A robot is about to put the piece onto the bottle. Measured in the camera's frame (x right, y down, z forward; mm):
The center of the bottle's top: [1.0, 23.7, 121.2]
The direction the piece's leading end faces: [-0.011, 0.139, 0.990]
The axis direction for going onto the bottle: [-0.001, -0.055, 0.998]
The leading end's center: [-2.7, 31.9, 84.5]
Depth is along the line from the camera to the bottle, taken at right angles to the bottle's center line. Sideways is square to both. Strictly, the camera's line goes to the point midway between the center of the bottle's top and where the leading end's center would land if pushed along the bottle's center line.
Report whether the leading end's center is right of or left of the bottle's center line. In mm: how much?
3.6 mm left

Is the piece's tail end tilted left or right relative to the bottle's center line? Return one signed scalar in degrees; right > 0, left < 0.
0

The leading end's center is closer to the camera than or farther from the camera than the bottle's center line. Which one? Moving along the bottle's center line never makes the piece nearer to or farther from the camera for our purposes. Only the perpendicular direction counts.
Farther

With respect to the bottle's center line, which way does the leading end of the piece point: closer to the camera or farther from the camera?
Farther
